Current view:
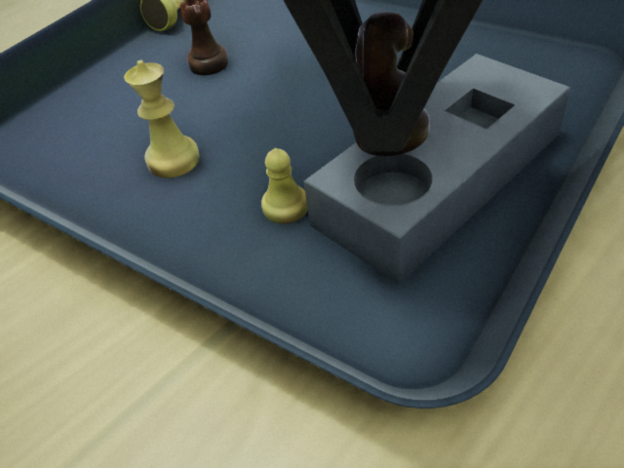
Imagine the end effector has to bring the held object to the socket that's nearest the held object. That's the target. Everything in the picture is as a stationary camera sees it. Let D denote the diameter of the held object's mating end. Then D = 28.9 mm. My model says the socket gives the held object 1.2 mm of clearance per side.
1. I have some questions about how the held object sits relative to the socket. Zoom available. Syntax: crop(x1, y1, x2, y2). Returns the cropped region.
crop(230, 20, 490, 280)
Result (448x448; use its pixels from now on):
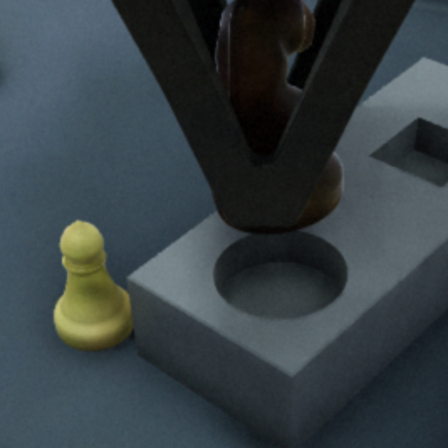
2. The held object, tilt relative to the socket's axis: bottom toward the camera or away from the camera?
toward
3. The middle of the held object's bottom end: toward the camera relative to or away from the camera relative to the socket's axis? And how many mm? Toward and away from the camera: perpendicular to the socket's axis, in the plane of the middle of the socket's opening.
2.9 mm away
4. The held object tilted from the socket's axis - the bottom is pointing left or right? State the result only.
right
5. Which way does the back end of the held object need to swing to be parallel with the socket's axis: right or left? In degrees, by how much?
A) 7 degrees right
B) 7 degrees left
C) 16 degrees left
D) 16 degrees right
A
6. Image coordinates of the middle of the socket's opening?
(280, 272)
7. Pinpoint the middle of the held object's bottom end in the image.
(279, 199)
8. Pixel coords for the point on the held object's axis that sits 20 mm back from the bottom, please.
(267, 119)
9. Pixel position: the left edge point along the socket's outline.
(213, 273)
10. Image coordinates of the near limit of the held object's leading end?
(279, 236)
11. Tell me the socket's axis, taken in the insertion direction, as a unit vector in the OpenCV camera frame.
[0.10, 0.68, 0.72]
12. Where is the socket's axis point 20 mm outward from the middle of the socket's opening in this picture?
(280, 203)
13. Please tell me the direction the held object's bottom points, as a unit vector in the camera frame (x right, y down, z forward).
[0.22, 0.74, 0.64]
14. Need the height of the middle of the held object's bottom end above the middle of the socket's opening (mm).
18.8
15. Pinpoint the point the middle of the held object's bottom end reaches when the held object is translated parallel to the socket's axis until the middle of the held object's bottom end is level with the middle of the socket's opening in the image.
(279, 264)
